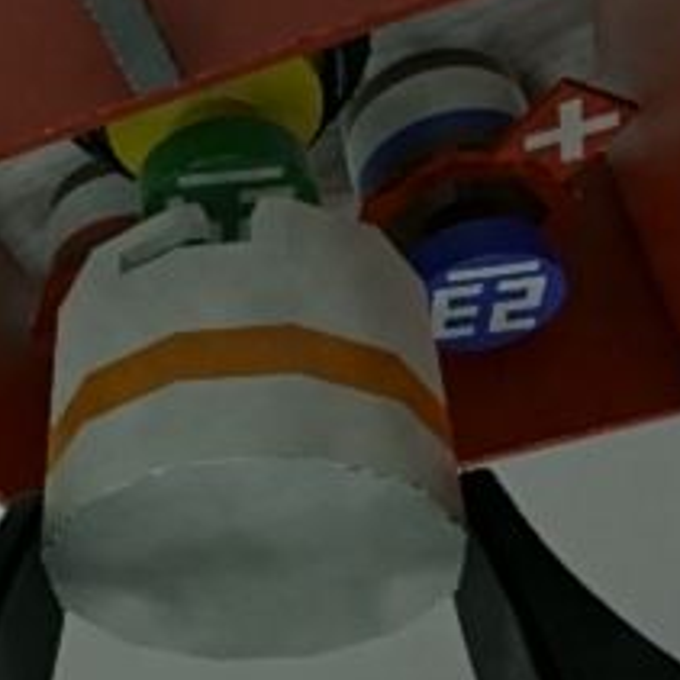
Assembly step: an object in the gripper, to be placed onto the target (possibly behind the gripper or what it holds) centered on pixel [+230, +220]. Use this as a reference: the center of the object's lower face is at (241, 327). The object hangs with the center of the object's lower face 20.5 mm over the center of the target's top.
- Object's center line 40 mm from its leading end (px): (251, 525)
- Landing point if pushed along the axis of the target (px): (228, 239)
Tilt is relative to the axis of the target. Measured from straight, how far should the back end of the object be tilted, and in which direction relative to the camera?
4°, away from the camera
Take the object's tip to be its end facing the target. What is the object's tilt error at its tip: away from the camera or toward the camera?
The tip is off by 4° away from the camera.
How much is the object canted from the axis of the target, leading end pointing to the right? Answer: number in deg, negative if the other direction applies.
4
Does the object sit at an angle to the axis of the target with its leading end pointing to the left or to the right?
Right
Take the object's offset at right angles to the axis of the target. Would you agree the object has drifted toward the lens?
No
